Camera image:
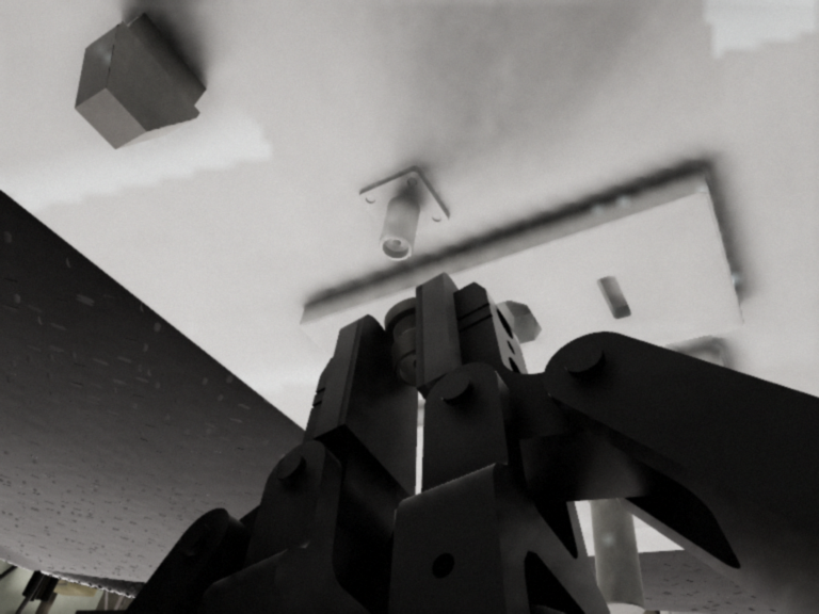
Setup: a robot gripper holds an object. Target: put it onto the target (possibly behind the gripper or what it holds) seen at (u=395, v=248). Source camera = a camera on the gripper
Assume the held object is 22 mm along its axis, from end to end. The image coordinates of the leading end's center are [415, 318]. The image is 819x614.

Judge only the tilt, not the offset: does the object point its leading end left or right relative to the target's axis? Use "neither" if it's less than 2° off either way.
Left
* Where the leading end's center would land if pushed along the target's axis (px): [421, 278]
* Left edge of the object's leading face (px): [383, 318]
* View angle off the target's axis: 42.9°
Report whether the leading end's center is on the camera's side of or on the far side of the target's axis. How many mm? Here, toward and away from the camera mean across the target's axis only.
Far side, 8 mm
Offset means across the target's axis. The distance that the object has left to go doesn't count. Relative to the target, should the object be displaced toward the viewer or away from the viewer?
Toward the viewer
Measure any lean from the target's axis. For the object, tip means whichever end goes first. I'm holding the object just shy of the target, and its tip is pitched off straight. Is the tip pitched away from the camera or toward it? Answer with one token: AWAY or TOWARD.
AWAY
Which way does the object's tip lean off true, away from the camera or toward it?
Away
